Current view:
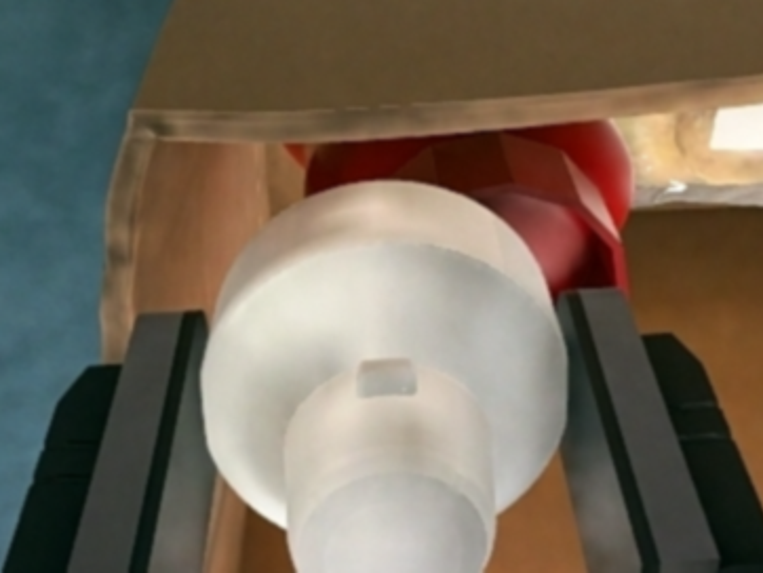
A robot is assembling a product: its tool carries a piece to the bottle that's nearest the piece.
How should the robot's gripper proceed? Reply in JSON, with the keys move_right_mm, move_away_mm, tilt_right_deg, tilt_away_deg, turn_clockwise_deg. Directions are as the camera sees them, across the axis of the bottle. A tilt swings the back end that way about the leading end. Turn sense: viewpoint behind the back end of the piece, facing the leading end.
{"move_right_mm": 14.7, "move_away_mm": 3.2, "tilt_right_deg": 1, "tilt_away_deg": 6, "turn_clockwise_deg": 0}
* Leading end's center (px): [384, 330]
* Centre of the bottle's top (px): [497, 300]
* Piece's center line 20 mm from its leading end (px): [388, 437]
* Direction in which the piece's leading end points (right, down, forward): [-0.08, -0.34, 0.94]
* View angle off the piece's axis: 34°
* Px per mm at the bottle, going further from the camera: 6.1
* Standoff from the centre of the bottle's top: 6 mm
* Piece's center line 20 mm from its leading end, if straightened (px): [394, 451]
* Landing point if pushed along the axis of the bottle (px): [382, 299]
